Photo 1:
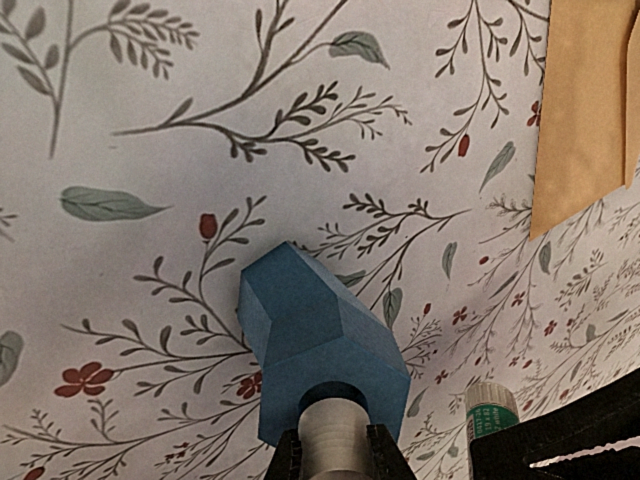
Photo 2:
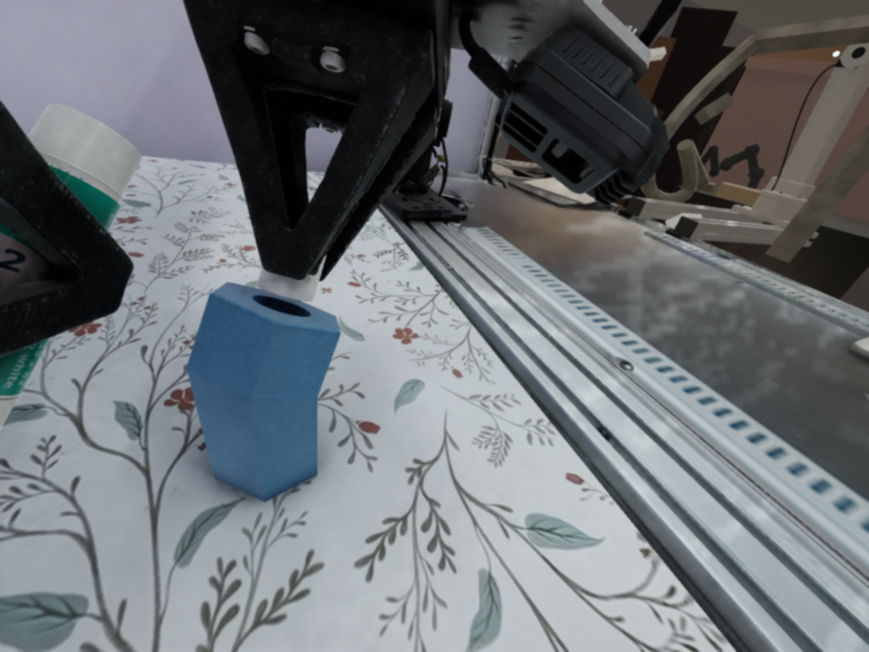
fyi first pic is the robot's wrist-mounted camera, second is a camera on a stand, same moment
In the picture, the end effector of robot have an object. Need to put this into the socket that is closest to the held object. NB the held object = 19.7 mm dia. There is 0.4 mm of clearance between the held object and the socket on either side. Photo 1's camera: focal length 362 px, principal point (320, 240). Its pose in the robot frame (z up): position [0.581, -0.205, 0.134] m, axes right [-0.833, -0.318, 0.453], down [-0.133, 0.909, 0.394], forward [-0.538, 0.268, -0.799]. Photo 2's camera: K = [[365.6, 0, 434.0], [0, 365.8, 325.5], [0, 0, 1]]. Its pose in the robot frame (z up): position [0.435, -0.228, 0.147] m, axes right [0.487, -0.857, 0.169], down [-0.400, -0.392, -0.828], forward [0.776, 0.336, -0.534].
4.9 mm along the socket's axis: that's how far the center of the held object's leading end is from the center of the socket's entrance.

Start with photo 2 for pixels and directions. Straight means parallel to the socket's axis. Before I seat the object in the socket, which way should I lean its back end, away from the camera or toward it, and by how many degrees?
Toward the camera, by 2 degrees.
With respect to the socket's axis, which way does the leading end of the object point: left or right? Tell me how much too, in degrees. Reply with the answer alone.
3 deg right
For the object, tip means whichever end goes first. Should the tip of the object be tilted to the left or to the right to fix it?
The tip should be tilted to the left.
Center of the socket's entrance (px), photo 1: (333, 410)
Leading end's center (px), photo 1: (334, 425)
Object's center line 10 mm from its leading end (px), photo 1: (336, 458)
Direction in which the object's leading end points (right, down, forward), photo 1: [-0.02, -0.35, 0.94]
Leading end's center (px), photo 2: (285, 293)
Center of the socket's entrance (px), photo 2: (282, 306)
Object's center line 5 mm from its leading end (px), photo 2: (289, 279)
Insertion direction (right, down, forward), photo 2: [-0.37, 0.92, 0.13]
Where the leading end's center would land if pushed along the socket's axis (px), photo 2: (281, 305)
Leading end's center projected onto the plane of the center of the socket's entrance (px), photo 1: (333, 412)
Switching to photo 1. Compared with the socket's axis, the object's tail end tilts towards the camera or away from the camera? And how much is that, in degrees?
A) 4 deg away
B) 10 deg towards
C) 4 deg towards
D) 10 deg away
A
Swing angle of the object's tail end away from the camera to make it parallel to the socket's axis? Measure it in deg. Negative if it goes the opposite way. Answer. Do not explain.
-4
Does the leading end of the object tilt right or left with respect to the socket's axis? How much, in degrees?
1 deg right
